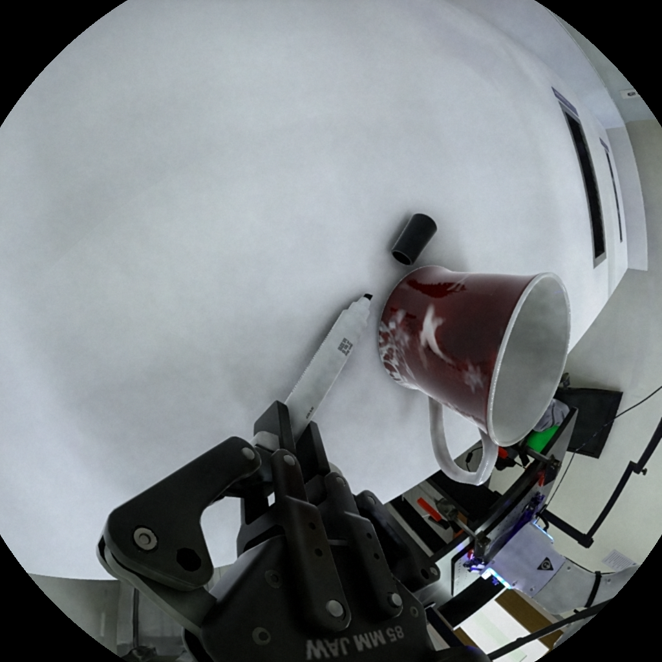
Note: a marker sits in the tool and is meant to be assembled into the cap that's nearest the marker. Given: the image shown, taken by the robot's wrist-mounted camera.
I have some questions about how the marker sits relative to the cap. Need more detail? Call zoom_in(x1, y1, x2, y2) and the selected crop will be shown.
zoom_in(310, 210, 440, 340)
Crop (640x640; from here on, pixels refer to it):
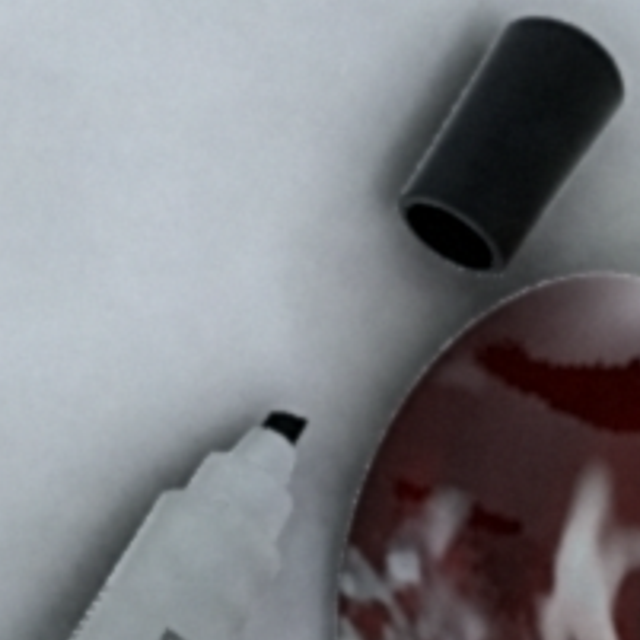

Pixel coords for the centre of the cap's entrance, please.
(450, 236)

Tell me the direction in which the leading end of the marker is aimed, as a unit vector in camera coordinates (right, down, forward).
[0.51, -0.80, 0.31]

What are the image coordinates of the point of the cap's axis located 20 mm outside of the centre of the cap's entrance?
(368, 357)

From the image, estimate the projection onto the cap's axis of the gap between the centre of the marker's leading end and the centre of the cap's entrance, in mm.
30.1

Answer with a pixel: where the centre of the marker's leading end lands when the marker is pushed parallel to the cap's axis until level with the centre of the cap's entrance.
(420, 231)

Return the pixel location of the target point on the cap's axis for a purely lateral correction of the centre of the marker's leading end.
(323, 421)

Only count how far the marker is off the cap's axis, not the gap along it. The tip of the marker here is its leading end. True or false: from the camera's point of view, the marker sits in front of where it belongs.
False

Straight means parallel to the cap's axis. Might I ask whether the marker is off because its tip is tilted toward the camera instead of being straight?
No

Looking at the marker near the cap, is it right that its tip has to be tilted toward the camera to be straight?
Yes
